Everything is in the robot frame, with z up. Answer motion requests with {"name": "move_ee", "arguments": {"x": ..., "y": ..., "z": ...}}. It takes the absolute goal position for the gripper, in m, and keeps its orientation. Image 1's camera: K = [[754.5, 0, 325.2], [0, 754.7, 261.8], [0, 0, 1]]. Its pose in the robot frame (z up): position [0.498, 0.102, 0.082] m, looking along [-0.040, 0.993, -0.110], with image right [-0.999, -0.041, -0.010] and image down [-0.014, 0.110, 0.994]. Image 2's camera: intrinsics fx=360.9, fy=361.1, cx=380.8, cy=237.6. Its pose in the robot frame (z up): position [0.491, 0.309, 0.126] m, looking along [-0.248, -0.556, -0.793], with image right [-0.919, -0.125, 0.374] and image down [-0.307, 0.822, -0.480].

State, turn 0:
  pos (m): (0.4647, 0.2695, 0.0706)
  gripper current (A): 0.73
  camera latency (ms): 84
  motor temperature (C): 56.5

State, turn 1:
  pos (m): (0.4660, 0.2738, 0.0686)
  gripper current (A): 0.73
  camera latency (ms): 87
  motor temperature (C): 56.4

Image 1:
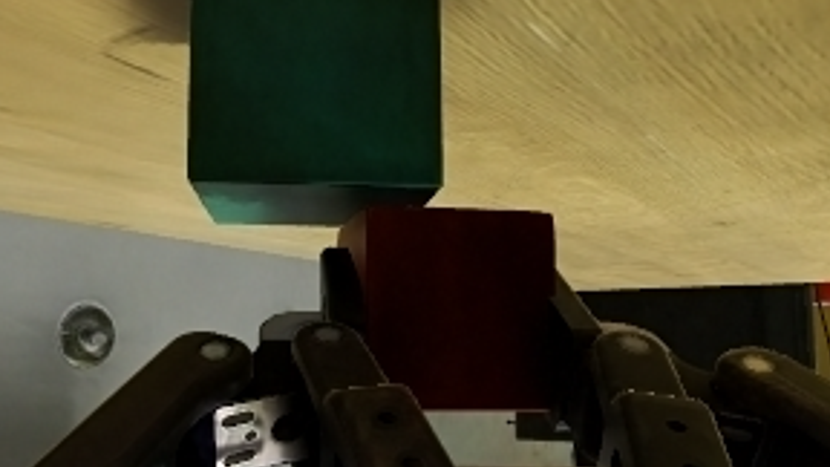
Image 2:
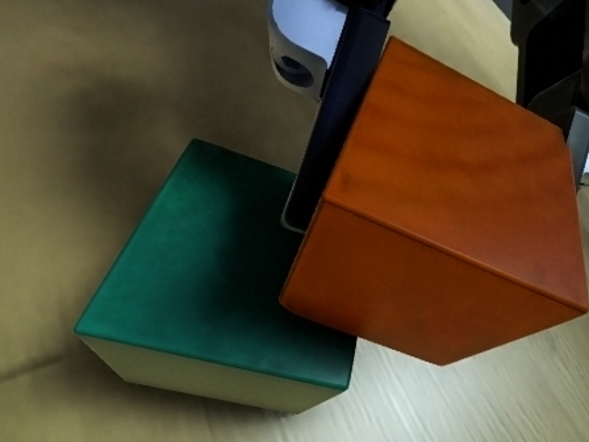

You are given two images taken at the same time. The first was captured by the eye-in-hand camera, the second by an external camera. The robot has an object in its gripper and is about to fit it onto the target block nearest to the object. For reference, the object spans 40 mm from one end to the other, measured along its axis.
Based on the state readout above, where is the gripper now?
(0.4660, 0.2738, 0.0686)

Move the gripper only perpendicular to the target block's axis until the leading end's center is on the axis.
{"name": "move_ee", "arguments": {"x": 0.4929, "y": 0.2782, "z": 0.0686}}
